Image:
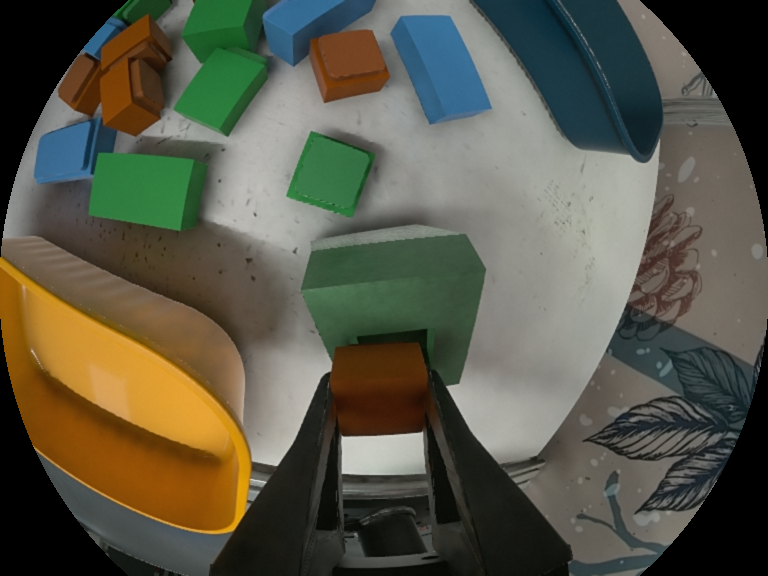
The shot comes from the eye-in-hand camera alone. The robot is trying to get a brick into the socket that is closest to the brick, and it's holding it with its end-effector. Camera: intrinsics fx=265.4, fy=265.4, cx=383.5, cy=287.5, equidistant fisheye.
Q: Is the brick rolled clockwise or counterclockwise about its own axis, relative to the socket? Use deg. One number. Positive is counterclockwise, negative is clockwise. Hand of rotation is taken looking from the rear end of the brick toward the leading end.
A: -4.7
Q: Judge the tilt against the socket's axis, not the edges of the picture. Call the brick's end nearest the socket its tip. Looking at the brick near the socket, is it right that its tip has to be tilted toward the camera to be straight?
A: Yes
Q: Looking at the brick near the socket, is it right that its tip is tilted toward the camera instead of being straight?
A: No
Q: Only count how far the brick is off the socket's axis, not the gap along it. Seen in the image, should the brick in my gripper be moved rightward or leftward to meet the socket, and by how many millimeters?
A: Rightward, 7.1 mm
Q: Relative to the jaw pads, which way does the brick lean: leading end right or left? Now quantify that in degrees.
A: right, 0.2 degrees
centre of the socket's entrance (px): (394,356)
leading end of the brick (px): (378,367)
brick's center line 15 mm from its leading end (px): (379,392)
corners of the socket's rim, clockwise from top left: (347,337), (434,327), (431,371), (361,379)
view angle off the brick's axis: 40.2 degrees
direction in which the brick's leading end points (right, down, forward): [-0.05, -0.39, 0.92]
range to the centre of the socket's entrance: 11.6 cm
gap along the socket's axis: 4.4 mm
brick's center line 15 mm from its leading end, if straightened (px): (380,399)
